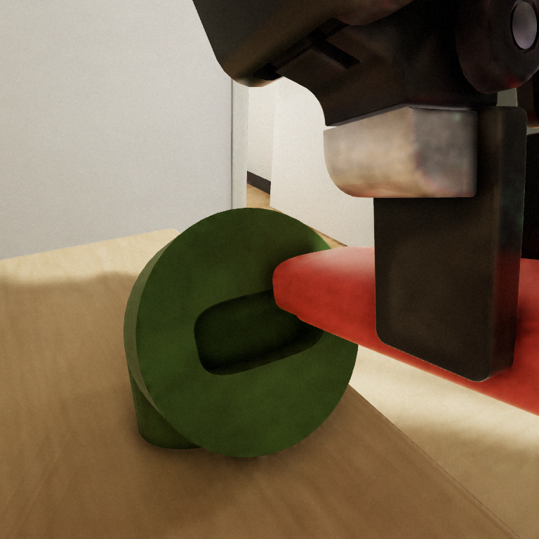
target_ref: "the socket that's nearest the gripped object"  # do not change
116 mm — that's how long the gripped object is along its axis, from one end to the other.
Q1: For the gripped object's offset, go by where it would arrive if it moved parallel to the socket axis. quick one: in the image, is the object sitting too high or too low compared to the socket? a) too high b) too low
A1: a
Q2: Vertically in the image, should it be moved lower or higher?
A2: Lower
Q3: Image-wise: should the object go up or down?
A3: Down
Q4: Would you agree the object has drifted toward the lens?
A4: No
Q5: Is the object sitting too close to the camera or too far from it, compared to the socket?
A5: Too far
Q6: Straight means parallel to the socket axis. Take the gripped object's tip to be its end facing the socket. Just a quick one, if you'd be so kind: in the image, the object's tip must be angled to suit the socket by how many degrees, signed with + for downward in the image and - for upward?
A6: +13°
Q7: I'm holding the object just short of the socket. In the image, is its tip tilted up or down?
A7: Up
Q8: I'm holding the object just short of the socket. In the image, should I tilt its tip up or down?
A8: Down
